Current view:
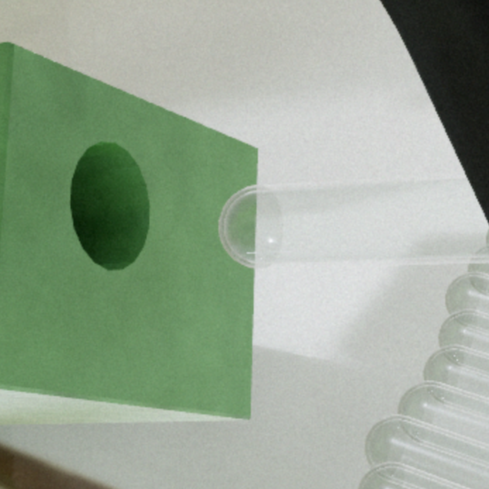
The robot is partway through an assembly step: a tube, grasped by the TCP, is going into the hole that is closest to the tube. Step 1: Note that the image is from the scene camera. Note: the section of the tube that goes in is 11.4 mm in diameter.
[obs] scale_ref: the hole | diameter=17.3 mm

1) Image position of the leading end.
(225, 228)
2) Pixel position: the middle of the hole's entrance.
(111, 205)
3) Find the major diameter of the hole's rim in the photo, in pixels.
129 px
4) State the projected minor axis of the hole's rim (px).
78 px
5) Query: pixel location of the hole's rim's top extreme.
(105, 140)
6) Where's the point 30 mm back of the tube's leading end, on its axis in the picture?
(423, 219)
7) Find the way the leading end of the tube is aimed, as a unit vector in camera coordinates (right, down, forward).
[-0.86, 0.06, 0.51]
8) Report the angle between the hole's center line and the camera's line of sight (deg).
53.2 deg
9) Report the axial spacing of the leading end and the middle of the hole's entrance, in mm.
10.5 mm
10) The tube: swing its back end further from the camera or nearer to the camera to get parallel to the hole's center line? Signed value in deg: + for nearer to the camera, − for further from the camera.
-1.8
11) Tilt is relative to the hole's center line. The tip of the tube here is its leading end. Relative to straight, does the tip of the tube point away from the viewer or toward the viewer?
away
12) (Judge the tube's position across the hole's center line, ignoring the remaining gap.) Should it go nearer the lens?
Yes
